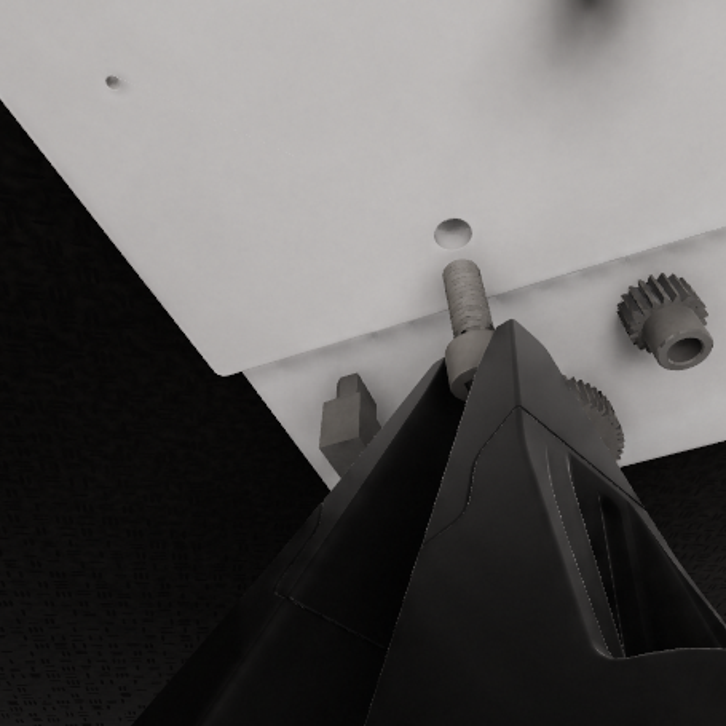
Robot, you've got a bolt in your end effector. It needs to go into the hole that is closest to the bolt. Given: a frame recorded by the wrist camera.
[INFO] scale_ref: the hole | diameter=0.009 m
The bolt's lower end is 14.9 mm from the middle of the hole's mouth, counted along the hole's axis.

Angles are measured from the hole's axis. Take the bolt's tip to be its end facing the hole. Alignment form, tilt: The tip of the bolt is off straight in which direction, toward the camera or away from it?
The tip is off straight by 10° toward the camera.

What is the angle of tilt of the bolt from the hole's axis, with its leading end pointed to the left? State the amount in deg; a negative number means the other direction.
0

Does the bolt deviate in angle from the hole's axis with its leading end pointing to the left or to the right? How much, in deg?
0°

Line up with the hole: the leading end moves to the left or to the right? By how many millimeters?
0.0 mm
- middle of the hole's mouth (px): (453, 234)
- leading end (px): (460, 272)
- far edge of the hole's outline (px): (456, 249)
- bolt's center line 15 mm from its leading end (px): (472, 326)
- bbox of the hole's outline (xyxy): [434, 218, 471, 250]
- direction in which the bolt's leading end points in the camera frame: [-0.10, -0.67, 0.73]
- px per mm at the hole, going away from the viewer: 3.4
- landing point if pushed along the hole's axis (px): (453, 235)
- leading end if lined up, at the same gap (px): (460, 272)
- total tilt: 10°
